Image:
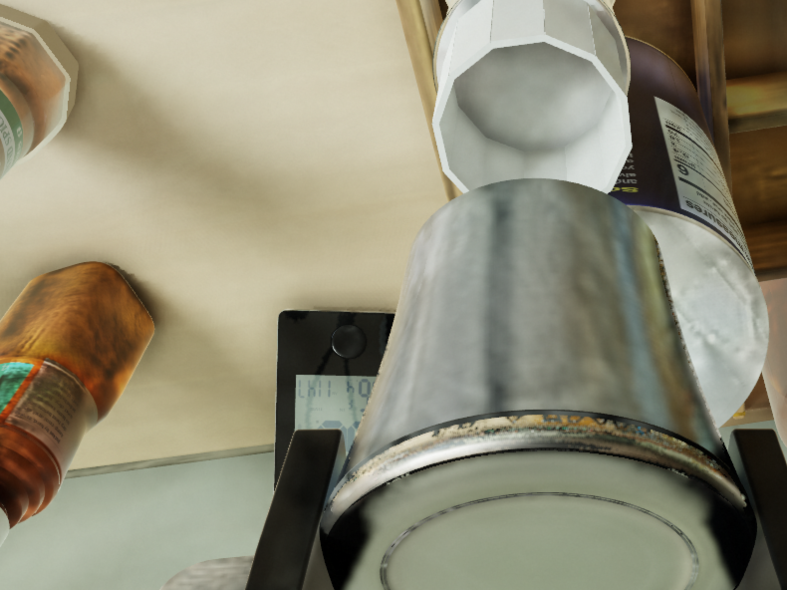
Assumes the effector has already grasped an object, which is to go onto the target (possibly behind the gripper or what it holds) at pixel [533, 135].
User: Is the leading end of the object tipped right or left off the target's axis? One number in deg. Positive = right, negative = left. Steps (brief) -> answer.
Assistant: Leading end at [536, 278]
50 mm back along its center line: [540, 509]
If it were straight, that would be at [539, 457]
The difference has a component of 0.2 px right
At about 6.67 px/mm, that's 0.2 / 6.67 = 0.0 mm
Its back end leans asin(0.0 / 50) = 0° that way
=> 0
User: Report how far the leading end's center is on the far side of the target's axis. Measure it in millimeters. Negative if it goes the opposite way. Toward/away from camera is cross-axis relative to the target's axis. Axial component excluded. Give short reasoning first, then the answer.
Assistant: Leading end at [536, 278], target at [533, 135]
Gap along the axis ≈ 39.3 mm
Pushed straight on, it lands at [535, 183]
Its miss has a component of 48.7 px farther from the camera
Scale that way ≈ 4.4 px/mm
Offset = 48.7 / 4.4 = 11.1 mm
=> 11.1
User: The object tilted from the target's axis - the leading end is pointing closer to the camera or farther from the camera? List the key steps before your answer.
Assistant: Leading end at [536, 278]
50 mm back along its center line: [540, 509]
If it were straight, that would be at [539, 457]
The difference has a component of 57.9 px farther from the camera
At about 4.88 px/mm, that's 57.9 / 4.88 = 11.9 mm
Its back end leans asin(11.9 / 50) = 14° that way, so its leading end points closer to the camera
=> closer
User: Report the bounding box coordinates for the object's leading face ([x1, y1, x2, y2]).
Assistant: [406, 177, 664, 361]
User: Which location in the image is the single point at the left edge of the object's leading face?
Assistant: [406, 279]
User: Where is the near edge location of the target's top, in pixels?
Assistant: [532, 34]
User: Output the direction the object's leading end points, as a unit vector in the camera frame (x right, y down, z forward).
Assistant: [-0.06, -0.79, 0.61]
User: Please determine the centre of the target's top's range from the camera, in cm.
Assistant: 21.5 cm
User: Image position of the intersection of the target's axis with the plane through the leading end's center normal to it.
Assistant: [534, 225]
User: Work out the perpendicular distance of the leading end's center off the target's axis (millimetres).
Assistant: 11.1
